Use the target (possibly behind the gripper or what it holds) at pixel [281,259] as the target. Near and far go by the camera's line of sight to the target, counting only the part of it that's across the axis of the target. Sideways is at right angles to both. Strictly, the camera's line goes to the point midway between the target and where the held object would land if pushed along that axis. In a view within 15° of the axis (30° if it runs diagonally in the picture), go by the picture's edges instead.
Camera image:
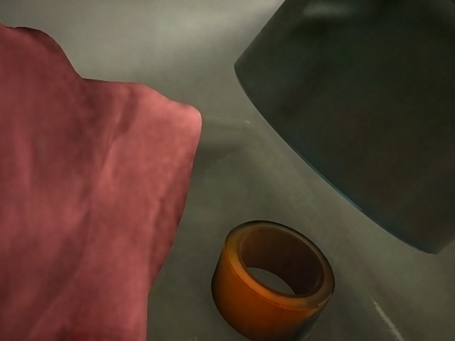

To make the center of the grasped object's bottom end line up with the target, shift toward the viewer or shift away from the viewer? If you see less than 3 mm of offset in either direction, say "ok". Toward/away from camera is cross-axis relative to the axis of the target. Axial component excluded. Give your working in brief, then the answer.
Lower end at (336, 151), target at (281, 259)
Gap along the axis ≈ 54.0 mm
Pushed straight on, it lands at (282, 267)
Its miss has a component of 6.8 px toward the viewer
Scale that way ≈ 1.68 px/mm
Offset = 6.8 / 1.68 = 4.0 mm
Final answer: Away
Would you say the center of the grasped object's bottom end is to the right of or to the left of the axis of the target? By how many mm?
1.9 mm right
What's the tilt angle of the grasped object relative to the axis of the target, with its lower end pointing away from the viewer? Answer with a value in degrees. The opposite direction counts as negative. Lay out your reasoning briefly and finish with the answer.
If it were straight, the grasped object would be seen about 65° from end-on
It's seen about 81° from end-on
Its top leans 81 - 65 = 16° away from the viewer, so its lower end points toward the viewer
Final answer: -16
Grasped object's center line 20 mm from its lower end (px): (383, 105)
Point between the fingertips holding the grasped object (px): (348, 37)
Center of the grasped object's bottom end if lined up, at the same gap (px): (333, 144)
